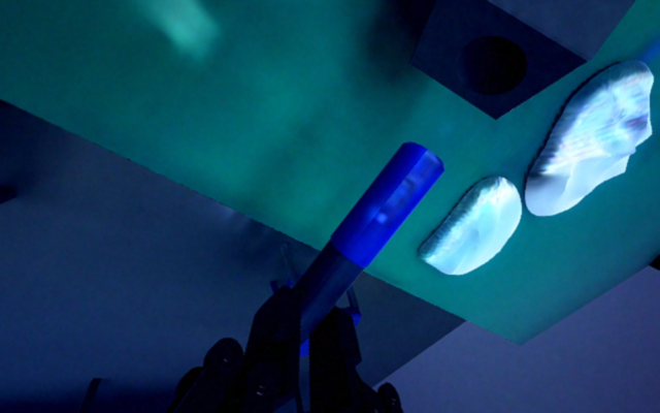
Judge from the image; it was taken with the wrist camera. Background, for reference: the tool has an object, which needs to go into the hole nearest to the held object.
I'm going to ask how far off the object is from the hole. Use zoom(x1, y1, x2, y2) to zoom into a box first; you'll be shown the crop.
zoom(270, 0, 630, 360)
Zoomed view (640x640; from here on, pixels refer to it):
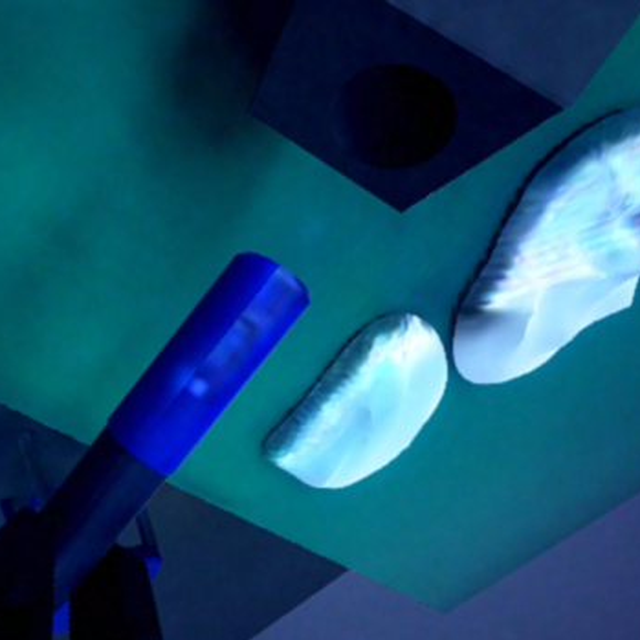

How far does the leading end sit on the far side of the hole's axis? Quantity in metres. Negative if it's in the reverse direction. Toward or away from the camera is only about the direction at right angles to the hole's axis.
0.004

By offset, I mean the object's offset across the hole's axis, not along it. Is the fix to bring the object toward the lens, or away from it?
Toward the lens, 4 mm.

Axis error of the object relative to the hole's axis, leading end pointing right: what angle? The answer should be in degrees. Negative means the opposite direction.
1

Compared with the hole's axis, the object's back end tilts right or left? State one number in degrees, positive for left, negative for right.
1

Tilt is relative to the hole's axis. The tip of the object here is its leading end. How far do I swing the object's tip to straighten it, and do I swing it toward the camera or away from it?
10°, away from the camera
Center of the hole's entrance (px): (386, 122)
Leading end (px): (274, 275)
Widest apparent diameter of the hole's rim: 128 px
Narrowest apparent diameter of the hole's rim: 104 px
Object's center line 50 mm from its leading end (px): (118, 472)
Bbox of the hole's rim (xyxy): [328, 64, 456, 168]
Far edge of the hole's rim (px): (357, 161)
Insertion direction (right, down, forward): [0.60, -0.80, 0.00]
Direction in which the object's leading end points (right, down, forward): [0.58, -0.79, -0.18]

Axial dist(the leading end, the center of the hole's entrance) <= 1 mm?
No
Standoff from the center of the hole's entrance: 0.032 m
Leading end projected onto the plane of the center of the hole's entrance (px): (374, 141)
